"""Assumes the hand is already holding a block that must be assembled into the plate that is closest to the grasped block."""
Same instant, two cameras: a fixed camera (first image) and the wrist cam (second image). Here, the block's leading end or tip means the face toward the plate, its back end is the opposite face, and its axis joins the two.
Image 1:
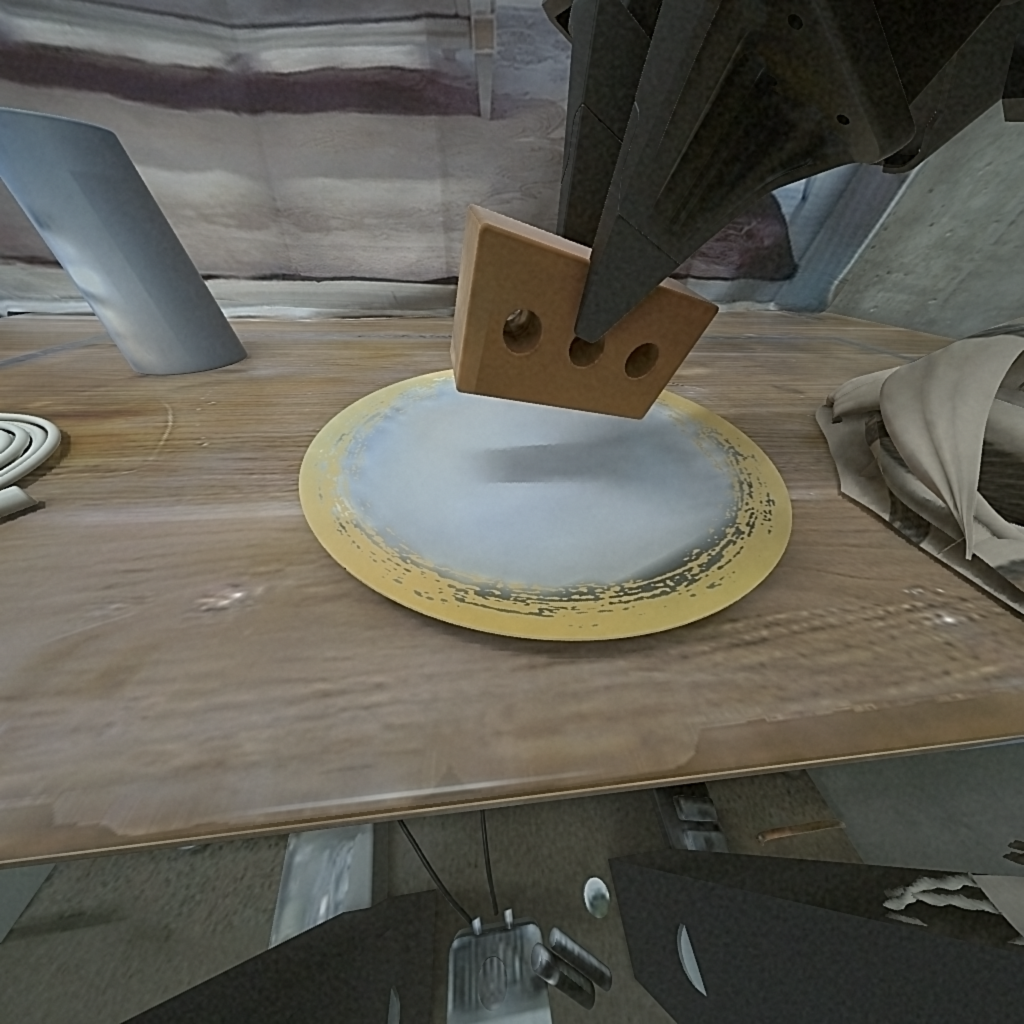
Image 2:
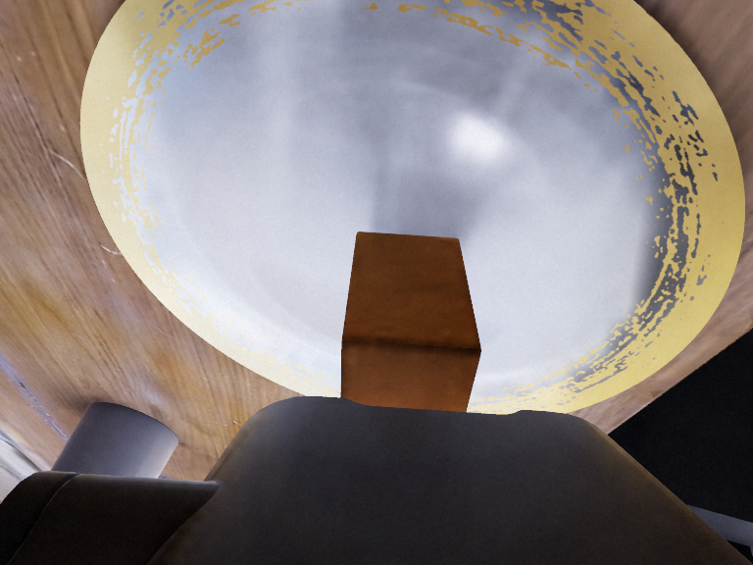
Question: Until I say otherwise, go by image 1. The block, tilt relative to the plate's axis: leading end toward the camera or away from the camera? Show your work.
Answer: If it were straight, the block would be seen about 70° from end-on
It's seen about 66° from end-on
Its back end leans 70 - 66 = 4° toward the camera, so its leading end points away from the camera
=> away
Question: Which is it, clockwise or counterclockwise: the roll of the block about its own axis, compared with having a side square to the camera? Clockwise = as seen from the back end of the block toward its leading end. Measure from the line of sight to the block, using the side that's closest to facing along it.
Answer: counterclockwise
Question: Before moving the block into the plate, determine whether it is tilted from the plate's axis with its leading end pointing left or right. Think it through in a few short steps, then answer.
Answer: Leading end at (550, 389)
20 mm back along its center line: (566, 349)
If it were straight, that would be at (555, 345)
The difference has a component of 11.3 px right
At about 2.17 px/mm, that's 11.3 / 2.17 = 5.2 mm
Its back end leans asin(5.2 / 20) = 15° that way, so its leading end points left
=> left
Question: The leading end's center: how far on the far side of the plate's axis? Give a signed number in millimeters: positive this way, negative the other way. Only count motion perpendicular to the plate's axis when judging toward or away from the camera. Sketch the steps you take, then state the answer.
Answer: Image 1: leading end at (550, 389), plate at (539, 430)
Image 2: leading end at (395, 343), plate at (378, 279)
Let g be the gap along the axis, d the offset away from image 1's camera, and s the offset to the right in image 1
s ≈ 3.8 mm
In image 1 it looks 20.7 mm out along the axis: 0.89 g + 0.45 d - 0.01 s = 20.7
In image 2 it looks 13.6 mm across the axis (right is positive): -0.98 d + 0.19 s = 13.6
Solving: g = 29.9 mm, d = -13.1 mm
=> -13.1
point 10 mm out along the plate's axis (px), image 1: (540, 415)
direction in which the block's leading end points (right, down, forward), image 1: [-0.28, 0.62, 0.73]
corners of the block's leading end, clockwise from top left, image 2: (356, 229), (459, 236), (424, 426), (349, 421)
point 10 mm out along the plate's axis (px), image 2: (373, 296)
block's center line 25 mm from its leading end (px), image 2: (395, 393)
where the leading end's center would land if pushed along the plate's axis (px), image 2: (409, 286)
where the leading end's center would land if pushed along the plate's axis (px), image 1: (544, 441)
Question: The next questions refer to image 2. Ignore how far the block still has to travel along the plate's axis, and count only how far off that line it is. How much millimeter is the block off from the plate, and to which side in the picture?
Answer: 13.6 mm to the right
